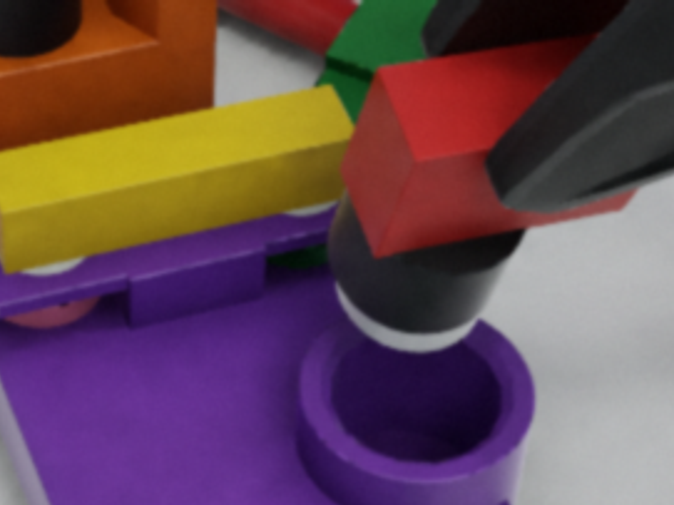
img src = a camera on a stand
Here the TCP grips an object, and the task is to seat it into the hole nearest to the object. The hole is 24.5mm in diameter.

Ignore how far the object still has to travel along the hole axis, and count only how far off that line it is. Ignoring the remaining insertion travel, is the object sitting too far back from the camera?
Yes.

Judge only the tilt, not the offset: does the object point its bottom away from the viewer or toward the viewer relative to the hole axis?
away
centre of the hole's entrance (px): (417, 387)
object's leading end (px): (406, 293)
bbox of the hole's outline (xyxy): [325, 319, 508, 459]
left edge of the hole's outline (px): (323, 375)
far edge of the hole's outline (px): (426, 318)
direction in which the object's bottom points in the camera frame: [-0.28, 0.44, 0.86]

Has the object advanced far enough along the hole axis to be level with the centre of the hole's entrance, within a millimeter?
no
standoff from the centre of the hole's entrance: 12.7 mm
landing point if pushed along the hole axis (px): (398, 352)
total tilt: 14°
